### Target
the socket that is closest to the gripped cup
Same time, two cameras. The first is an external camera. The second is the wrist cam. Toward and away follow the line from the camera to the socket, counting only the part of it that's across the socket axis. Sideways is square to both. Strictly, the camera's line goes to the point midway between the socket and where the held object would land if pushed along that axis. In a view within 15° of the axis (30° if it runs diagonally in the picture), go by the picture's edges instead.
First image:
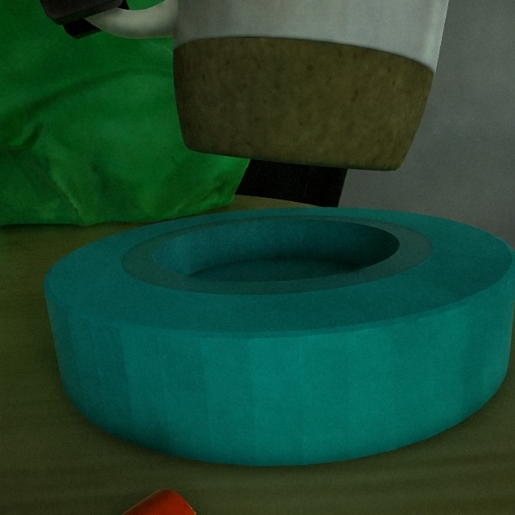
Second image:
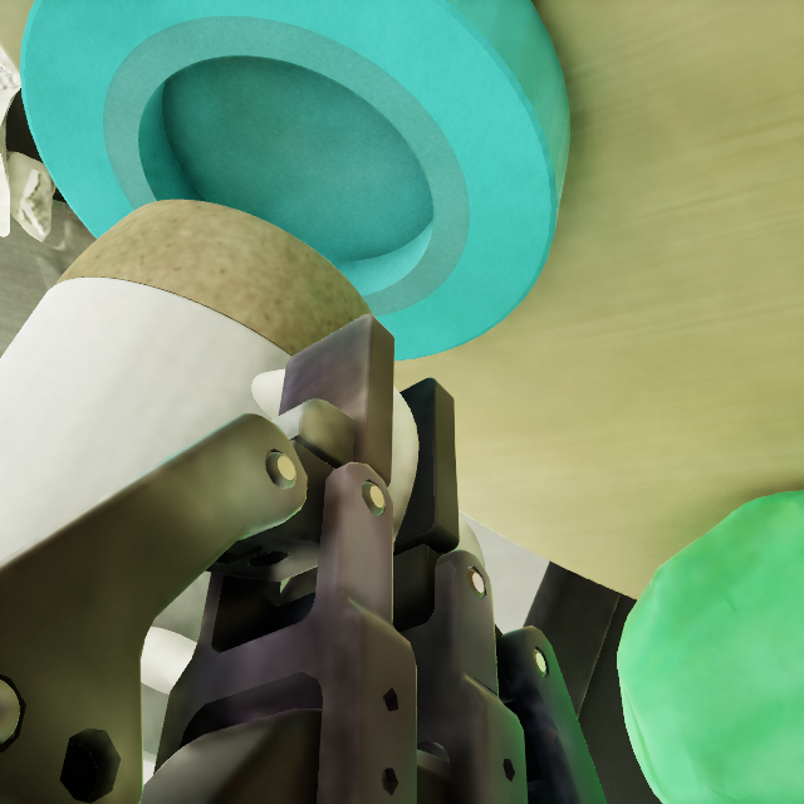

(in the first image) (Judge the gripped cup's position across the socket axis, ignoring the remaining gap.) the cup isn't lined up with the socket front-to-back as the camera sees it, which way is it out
back, away from the camera
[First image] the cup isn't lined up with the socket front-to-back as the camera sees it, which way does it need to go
forward, toward the camera
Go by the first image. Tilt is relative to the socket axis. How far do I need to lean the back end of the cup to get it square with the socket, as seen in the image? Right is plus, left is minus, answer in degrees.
-8.8°
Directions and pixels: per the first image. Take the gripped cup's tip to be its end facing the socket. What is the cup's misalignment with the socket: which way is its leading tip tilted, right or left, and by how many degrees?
Left, 8.8 degrees
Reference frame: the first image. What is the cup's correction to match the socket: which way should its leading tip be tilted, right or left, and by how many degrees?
Right, 8.8 degrees
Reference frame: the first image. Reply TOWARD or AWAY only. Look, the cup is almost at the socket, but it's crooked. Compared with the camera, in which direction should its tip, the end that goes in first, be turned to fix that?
AWAY
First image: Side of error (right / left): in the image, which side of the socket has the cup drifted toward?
Right
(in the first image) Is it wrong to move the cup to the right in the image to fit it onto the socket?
Yes
